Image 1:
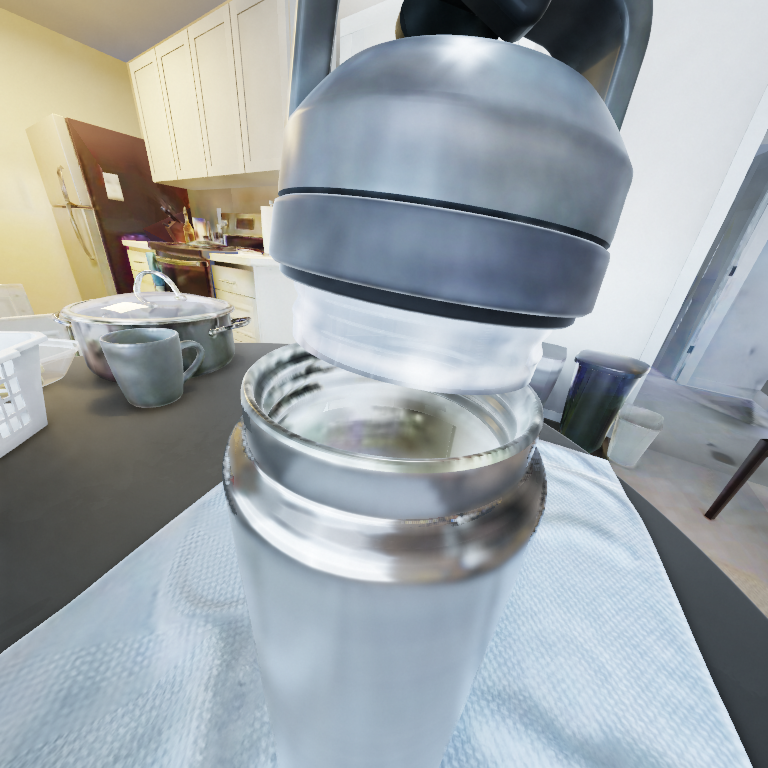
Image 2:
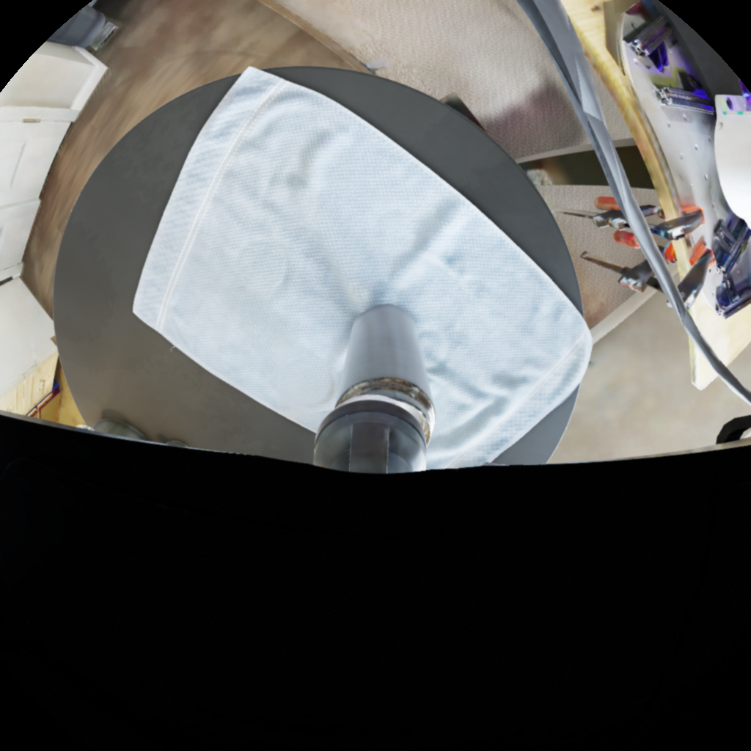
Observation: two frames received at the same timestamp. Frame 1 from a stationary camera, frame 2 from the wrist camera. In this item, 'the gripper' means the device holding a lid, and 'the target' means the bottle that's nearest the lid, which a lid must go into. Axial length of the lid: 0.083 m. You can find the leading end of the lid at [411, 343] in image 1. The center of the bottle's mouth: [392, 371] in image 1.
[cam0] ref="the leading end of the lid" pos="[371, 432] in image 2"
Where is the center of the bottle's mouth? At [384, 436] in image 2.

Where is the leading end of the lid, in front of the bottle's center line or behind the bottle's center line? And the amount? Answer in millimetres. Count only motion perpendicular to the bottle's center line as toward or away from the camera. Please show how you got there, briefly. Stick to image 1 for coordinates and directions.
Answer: Image 1: leading end at [411, 343], bottle at [392, 371]
Image 2: leading end at [371, 432], bottle at [384, 436]
Let g be the gap along the axis, d the offset away from image 1's camera, and s the offset to the right in image 1
s ≈ 4.2 mm
In image 1 it looks 9.0 mm out along the axis: 0.93 g + 0.38 d - 0.01 s = 9.0
In image 2 it looks -10.1 mm across the axis (right is positive): -0.94 d + 0.35 s = -10.1
Solving: g = 4.7 mm, d = 12.3 mm
So: Behind, 12.3 mm

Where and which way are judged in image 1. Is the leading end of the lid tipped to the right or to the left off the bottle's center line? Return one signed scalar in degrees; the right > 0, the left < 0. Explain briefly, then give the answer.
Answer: Leading end at [411, 343]
50 mm back along its center line: [454, 135]
If it were straight, that would be at [437, 131]
The difference has a component of 17.3 px to the right
At about 4.4 px/mm, that's 17.3 / 4.4 = 3.9 mm
Its tail end leans asin(3.9 / 50) = 4° that way, so its leading end points to the left
So: -4

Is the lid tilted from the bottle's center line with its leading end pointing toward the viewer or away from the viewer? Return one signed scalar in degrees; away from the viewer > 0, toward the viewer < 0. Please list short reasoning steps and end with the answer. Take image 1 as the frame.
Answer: If it were straight, the lid would be seen about 74° from end-on
It's seen about 75° from end-on
Its tail end leans 75 - 74 = 1° away from the viewer, so its leading end points toward the viewer
So: -1

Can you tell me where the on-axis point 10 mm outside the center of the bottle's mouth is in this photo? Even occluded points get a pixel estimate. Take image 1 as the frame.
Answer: [396, 335]

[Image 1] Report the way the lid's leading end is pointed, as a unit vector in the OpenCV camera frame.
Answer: [-0.16, 0.90, 0.39]

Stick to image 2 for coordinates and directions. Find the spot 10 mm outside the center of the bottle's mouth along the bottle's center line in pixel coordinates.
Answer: [384, 445]

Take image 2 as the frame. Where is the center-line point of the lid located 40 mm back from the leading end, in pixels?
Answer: [369, 467]

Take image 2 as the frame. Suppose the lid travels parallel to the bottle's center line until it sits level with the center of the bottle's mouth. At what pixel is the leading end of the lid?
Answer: [371, 428]

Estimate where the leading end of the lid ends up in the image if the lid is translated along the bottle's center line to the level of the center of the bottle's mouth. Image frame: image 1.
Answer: [409, 358]

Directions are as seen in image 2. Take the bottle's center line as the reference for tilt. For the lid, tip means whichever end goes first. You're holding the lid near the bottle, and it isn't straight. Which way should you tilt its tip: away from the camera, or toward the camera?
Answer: toward

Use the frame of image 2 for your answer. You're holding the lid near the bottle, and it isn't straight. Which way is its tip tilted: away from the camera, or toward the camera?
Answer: away

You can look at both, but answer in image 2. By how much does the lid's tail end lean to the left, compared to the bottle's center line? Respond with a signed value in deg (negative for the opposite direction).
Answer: 0
